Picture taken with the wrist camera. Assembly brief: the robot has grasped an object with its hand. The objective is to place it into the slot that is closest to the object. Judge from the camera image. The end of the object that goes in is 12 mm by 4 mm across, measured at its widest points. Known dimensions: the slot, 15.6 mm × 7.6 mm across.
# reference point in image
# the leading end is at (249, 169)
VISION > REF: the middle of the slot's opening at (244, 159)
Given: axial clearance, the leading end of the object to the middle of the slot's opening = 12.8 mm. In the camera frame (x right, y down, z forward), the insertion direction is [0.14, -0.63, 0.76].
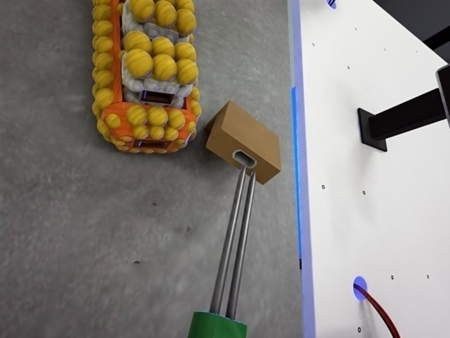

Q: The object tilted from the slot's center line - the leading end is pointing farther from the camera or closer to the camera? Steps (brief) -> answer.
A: Leading end at (249, 169)
50 mm back along its center line: (235, 243)
If it were straight, that would be at (243, 236)
The difference has a component of 9.6 px farther from the camera
At about 1.16 px/mm, that's 9.6 / 1.16 = 8.3 mm
Its back end leans asin(8.3 / 50) = 10° that way, so its leading end points closer to the camera
=> closer
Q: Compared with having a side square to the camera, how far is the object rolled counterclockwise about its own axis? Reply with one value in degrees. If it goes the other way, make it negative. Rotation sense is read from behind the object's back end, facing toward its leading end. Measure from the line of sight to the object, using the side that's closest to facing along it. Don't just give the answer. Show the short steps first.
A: Across its leading end, its midline runs from (242, 165) to (255, 173)
Square to the camera, that would run from (241, 167) to (257, 170)
So it's rolled about 31° clockwise
=> -31
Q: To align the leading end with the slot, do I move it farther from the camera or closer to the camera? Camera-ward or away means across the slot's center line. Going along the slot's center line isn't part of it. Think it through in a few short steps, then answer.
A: Leading end at (249, 169), slot at (244, 159)
Gap along the axis ≈ 12.8 mm
Pushed straight in, it lands at (250, 157)
Its miss has a component of 2.5 px closer to the camera
Scale that way ≈ 1.16 px/mm
Offset = 2.5 / 1.16 = 2.2 mm
=> farther
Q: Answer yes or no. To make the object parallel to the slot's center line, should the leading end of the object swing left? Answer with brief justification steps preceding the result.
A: Leading end at (249, 169)
50 mm back along its center line: (235, 243)
If it were straight, that would be at (243, 236)
The difference has a component of 6.6 px left
At about 2.06 px/mm, that's 6.6 / 2.06 = 3.2 mm
Its back end leans asin(3.2 / 50) = 4° that way, so its leading end points right
=> yes
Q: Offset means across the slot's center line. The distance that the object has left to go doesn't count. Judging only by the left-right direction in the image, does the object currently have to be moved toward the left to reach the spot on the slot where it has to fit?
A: Yes
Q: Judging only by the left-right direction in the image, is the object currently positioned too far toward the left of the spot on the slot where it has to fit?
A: No
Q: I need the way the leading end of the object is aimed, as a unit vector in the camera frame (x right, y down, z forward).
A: [0.21, -0.74, 0.64]
